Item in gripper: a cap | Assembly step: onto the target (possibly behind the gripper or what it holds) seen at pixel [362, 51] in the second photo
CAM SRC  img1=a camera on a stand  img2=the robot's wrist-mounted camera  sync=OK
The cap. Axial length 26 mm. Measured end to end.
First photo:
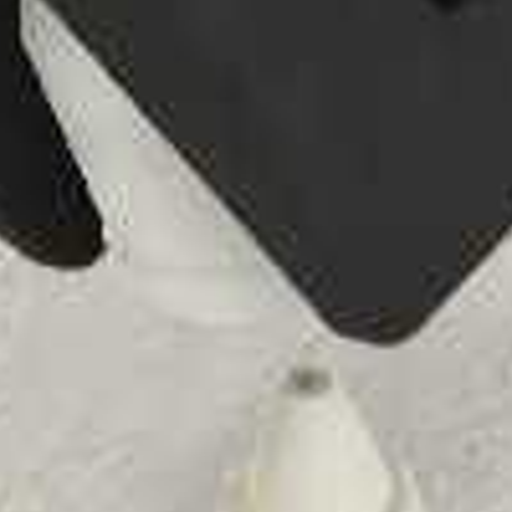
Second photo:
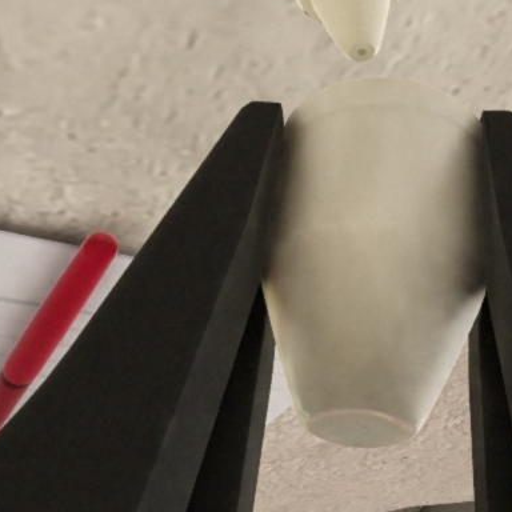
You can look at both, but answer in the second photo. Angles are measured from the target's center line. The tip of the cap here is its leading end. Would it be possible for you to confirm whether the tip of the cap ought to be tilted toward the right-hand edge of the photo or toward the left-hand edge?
It ought to be tilted toward the left-hand edge.
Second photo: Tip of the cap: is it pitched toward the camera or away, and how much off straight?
Away, 2°
